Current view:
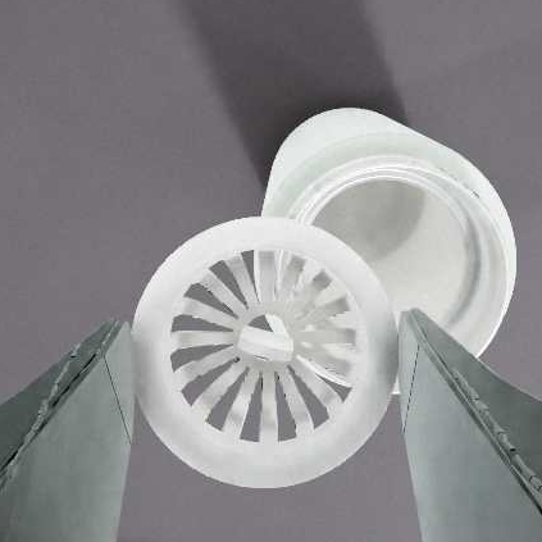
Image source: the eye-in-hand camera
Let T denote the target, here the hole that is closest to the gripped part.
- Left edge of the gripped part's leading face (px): (179, 336)
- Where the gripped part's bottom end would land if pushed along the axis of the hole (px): (272, 289)
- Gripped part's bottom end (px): (267, 336)
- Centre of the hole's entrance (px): (392, 279)
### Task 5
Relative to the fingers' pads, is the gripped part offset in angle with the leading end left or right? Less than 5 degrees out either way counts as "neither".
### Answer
neither
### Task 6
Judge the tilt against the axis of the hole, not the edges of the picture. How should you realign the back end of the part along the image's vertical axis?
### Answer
Tilt it down
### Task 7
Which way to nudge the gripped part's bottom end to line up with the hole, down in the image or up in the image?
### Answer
Up
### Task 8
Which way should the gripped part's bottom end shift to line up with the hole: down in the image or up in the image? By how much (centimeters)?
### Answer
0.21 cm up
